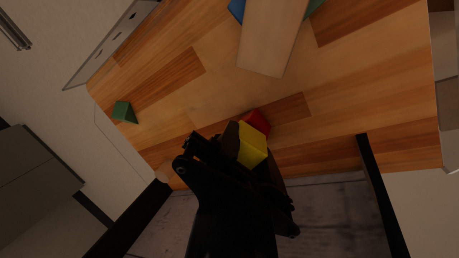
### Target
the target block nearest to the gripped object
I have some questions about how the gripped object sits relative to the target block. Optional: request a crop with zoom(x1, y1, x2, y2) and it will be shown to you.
zoom(200, 80, 300, 180)
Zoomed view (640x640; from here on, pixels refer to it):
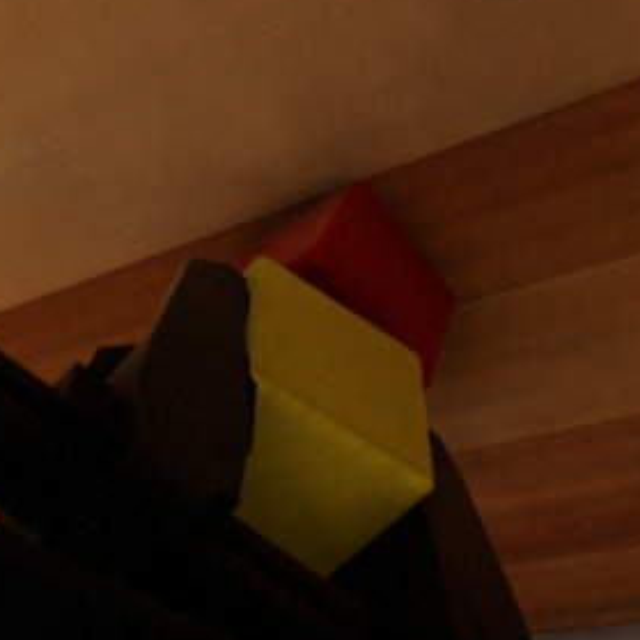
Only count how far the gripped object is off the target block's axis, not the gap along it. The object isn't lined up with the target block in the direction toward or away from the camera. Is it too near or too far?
Too near
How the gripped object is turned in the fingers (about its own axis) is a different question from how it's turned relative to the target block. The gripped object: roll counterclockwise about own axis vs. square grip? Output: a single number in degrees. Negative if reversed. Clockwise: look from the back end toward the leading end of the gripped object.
6.2
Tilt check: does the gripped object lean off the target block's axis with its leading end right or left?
left
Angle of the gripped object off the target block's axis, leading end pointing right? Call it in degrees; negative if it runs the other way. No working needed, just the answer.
-14.5
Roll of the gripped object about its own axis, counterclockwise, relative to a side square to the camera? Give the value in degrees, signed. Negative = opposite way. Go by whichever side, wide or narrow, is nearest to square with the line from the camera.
-34.6
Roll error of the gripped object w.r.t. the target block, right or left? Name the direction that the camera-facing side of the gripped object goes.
left
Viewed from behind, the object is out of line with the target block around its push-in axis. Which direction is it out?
Counterclockwise
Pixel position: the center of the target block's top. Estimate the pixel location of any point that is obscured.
(305, 359)
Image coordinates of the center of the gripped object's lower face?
(282, 365)
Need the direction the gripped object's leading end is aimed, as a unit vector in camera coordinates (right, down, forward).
[0.10, -0.57, 0.82]
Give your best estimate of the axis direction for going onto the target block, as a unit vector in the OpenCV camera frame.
[0.35, -0.52, 0.78]
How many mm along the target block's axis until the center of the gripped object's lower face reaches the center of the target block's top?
12.6 mm
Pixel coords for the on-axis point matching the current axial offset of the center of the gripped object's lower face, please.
(283, 403)
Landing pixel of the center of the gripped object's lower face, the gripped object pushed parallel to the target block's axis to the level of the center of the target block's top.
(304, 322)
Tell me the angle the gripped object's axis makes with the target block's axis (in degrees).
14.9°
